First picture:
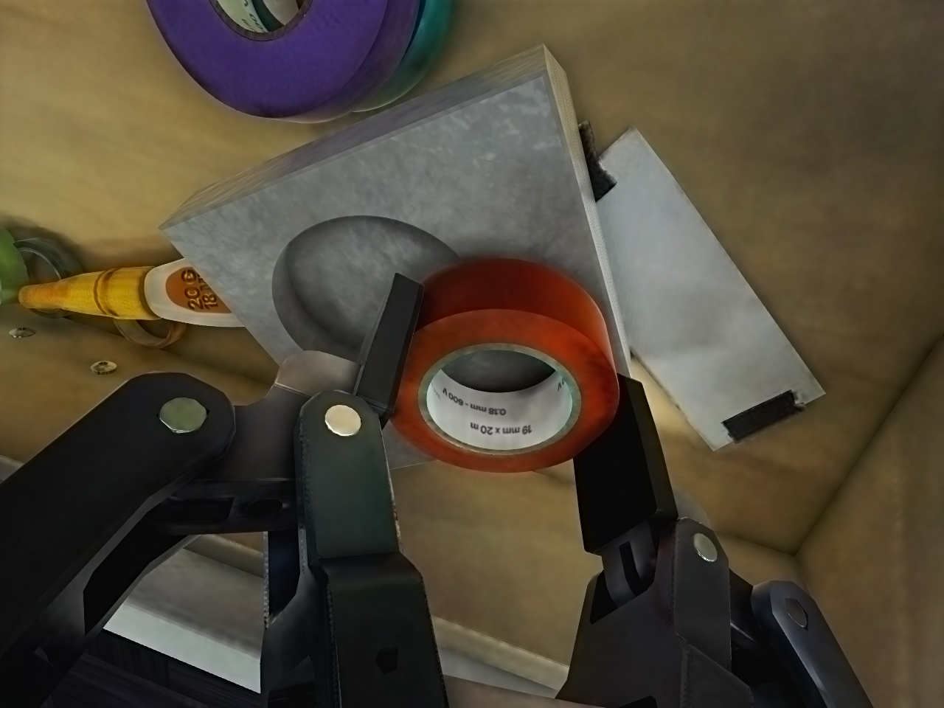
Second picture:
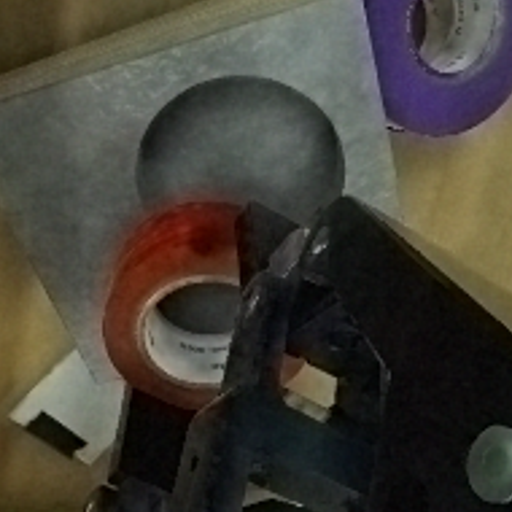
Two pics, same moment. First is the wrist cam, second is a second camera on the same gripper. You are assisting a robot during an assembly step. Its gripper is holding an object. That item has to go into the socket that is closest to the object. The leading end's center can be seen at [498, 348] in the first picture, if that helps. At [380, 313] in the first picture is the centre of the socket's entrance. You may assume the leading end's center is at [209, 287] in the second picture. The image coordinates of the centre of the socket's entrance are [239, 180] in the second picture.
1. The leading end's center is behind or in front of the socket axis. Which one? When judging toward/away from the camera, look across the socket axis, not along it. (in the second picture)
Behind
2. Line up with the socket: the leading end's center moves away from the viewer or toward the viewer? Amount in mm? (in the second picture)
Toward, 29.0 mm
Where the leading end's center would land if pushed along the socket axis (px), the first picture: [498, 334]
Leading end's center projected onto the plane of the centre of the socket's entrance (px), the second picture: [209, 276]
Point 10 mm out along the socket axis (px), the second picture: [240, 198]
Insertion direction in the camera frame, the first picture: [0.07, -0.68, 0.73]
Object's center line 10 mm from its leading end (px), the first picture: [497, 376]
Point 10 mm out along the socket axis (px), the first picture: [372, 339]
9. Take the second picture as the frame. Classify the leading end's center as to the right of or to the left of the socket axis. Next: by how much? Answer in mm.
Left, 8.0 mm
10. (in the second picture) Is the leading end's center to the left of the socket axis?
Yes
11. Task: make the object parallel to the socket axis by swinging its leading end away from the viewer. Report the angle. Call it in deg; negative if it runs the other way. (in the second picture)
1
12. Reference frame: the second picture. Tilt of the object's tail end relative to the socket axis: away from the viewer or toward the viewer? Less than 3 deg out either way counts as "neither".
neither
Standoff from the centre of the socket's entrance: 5.1 mm
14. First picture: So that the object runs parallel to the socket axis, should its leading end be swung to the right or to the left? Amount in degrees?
Right, 1 deg
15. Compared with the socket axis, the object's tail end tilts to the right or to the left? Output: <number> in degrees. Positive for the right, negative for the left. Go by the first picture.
1
